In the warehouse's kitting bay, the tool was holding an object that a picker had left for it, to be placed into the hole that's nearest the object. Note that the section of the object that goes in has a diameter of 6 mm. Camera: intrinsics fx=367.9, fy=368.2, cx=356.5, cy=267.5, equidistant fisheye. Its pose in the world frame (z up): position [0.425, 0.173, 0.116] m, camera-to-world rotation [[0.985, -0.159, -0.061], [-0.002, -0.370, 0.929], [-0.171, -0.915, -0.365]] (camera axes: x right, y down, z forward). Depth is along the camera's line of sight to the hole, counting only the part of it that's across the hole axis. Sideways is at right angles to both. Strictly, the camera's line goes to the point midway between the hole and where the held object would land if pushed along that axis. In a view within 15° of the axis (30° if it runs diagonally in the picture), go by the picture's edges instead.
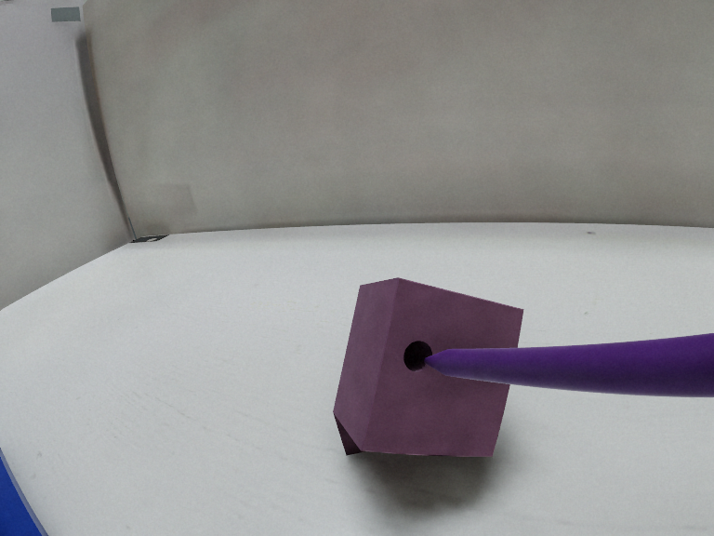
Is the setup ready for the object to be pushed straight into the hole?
No. Tilt the object's tail end 5.0 degrees toward the bottom of the picture and 4.1 degrees away from the viewer, pivoting on its leading end. Then slide it straight in.
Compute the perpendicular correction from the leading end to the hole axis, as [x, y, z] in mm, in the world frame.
[-0.3, 0.2, 0.6]
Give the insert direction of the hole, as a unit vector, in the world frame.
[-0.32, 0.86, -0.40]
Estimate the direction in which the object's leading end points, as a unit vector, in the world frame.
[-0.30, 0.81, -0.50]
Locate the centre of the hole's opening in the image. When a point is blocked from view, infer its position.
(418, 356)
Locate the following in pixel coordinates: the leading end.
(426, 360)
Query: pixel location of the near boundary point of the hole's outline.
(404, 352)
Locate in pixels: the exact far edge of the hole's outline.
(431, 360)
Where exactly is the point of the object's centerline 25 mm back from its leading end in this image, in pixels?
(478, 364)
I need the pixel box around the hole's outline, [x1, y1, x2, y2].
[403, 340, 432, 371]
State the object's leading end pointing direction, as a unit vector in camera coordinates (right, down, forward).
[-0.21, 0.20, 0.96]
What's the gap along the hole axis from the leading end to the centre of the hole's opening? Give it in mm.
4.4 mm
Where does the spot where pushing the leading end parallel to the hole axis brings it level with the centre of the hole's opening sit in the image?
(419, 358)
